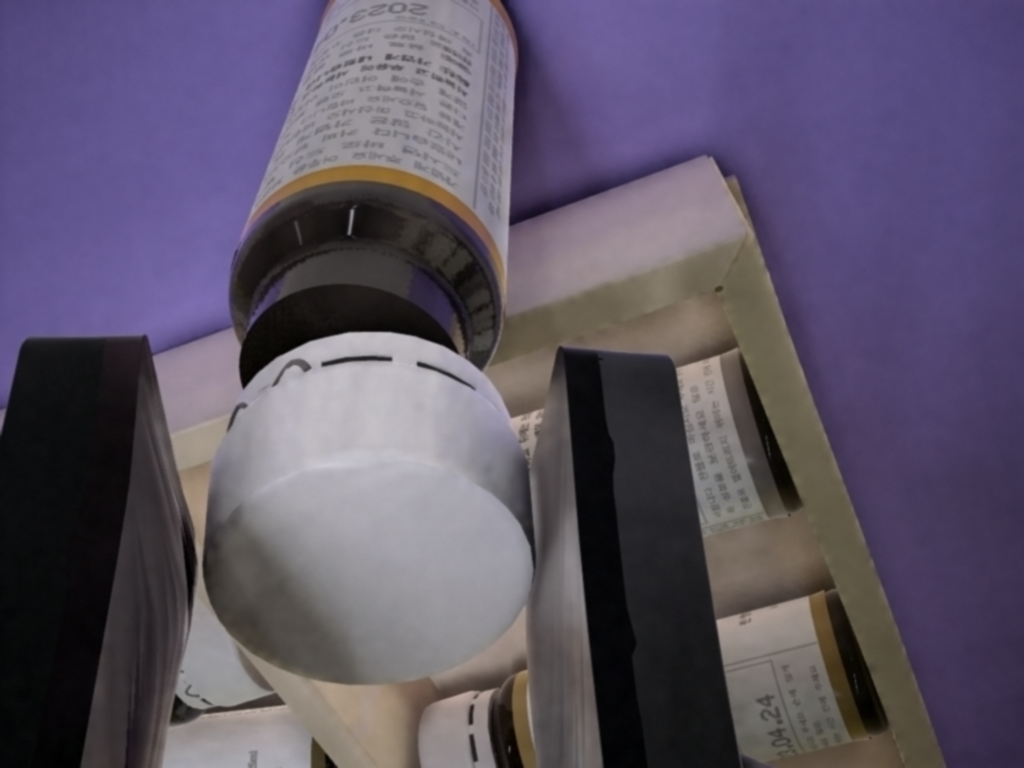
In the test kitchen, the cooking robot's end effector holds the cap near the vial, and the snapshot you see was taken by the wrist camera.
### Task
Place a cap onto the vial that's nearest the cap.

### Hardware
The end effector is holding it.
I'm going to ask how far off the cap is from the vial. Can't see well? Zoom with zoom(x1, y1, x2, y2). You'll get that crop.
zoom(60, 120, 630, 690)
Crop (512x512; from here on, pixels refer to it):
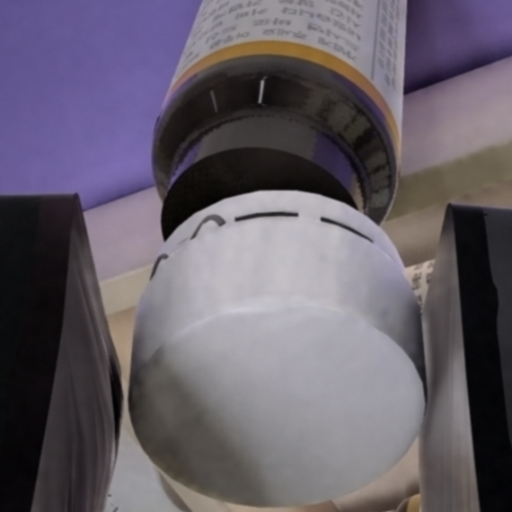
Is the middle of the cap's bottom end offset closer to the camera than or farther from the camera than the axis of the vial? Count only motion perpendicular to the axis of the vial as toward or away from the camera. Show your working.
Leading end at (279, 293), vial at (262, 233)
Gap along the axis ≈ 10.8 mm
Pushed straight on, it lands at (293, 215)
Its miss has a component of 23.6 px closer to the camera
Scale that way ≈ 8.95 px/mm
Offset = 23.6 / 8.95 = 2.6 mm
=> closer
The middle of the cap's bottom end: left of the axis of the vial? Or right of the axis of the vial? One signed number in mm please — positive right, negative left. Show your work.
Leading end at (279, 293), vial at (262, 233)
Gap along the axis ≈ 10.8 mm
Pushed straight on, it lands at (293, 215)
Its miss has a component of 27.1 px right
Scale that way ≈ 11.28 px/mm
Offset = 27.1 / 11.28 = 2.4 mm
=> 2.4
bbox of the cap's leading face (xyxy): [149, 188, 407, 383]
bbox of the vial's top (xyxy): [161, 147, 362, 309]
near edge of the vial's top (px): (277, 148)
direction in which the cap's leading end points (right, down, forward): [-0.09, -0.61, 0.79]
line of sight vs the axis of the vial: 38 degrees
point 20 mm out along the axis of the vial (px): (229, 391)
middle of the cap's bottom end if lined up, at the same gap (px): (246, 311)
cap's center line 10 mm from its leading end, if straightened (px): (264, 380)
